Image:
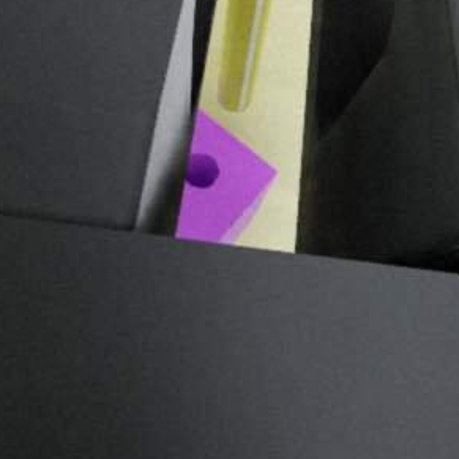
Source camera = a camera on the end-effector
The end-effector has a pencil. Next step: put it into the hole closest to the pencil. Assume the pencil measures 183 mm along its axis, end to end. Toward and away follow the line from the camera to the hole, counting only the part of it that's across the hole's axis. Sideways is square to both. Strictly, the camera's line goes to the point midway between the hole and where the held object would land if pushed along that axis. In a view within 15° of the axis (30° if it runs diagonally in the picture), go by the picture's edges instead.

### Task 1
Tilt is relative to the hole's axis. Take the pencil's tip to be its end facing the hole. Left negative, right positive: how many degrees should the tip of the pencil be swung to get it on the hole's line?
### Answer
-6°

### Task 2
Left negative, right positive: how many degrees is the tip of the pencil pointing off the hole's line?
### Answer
6°

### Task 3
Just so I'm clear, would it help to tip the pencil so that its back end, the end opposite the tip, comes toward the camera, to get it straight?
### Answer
No

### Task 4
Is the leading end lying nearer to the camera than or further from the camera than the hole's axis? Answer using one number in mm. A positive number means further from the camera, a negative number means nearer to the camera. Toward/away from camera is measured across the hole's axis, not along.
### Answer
5

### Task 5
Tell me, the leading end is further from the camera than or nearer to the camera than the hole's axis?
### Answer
further

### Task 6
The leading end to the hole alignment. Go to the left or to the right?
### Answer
left
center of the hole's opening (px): (200, 170)
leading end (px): (235, 96)
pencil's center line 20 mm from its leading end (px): (242, 48)
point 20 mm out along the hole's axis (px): (215, 130)
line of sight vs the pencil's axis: 27°
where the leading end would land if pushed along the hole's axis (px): (211, 153)
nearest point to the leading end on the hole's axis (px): (222, 113)
